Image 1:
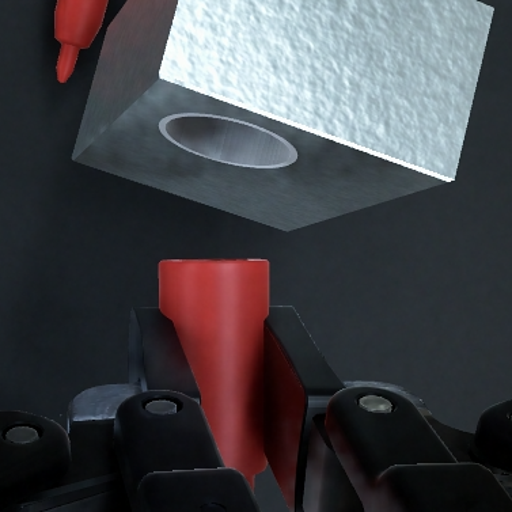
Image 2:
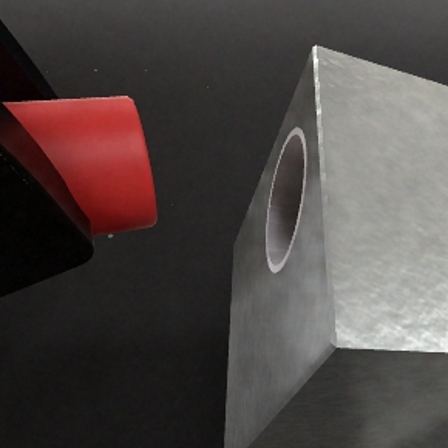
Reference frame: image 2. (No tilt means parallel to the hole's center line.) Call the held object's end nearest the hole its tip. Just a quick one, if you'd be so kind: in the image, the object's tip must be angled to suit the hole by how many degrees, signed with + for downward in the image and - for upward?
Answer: +18.1°
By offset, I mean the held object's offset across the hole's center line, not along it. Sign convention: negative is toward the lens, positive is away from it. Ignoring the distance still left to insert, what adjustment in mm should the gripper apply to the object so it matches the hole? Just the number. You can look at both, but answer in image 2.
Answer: 4.7
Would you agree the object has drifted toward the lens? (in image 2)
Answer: Yes
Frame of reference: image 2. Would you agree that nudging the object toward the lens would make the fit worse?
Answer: Yes
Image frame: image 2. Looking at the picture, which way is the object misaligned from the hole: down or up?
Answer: Up
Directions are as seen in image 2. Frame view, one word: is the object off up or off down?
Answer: up
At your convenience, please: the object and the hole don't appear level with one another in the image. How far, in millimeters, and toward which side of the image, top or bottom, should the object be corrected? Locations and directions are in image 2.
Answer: Toward the bottom, 2.0 mm
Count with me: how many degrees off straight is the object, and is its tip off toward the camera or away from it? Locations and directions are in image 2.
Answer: 5.9 degrees, away from the camera.
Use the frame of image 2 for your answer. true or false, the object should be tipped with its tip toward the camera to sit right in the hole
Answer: true
